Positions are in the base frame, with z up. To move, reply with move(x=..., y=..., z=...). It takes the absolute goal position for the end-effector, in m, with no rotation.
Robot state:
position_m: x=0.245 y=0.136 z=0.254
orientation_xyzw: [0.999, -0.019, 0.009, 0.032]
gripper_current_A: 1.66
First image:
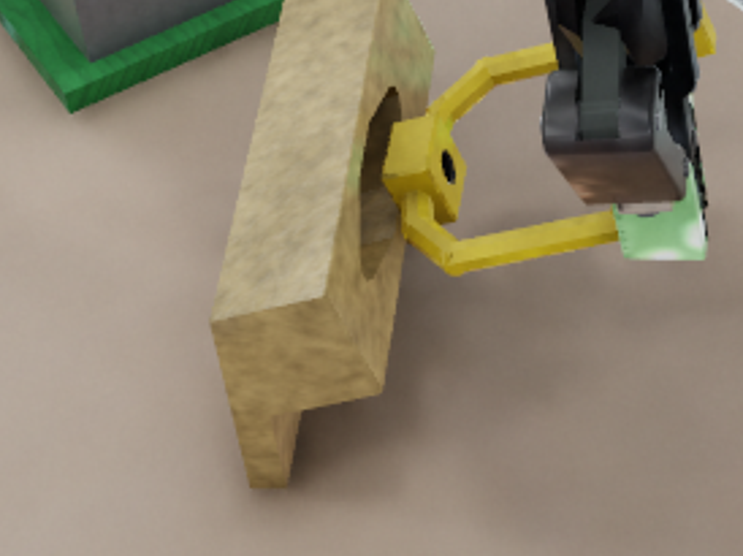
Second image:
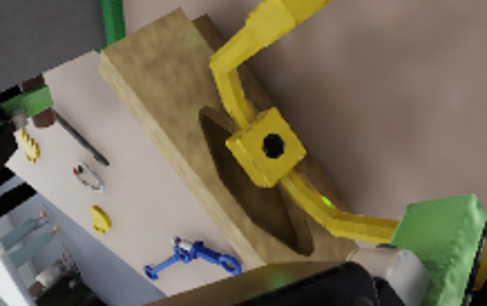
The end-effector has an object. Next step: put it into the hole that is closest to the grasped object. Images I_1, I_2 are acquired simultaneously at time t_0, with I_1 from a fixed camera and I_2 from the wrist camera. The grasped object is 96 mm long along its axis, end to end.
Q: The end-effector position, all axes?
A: x=0.245 y=0.136 z=0.254
